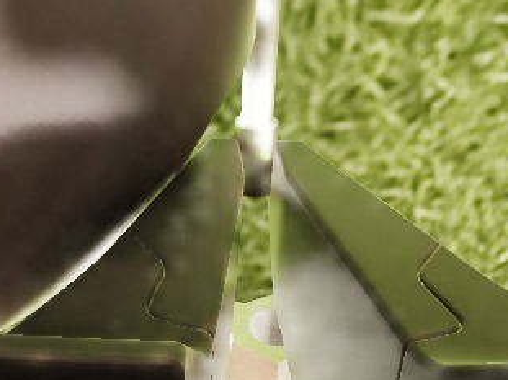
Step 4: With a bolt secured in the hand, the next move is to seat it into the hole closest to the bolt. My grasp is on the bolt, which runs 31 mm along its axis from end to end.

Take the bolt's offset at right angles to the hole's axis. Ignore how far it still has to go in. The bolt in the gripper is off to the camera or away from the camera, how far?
To the camera, 1.8 mm.

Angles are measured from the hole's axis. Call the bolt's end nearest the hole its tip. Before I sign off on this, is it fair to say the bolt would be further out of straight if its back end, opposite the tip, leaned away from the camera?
Yes

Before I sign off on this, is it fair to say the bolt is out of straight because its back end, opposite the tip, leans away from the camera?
Yes

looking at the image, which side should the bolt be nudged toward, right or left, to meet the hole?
right
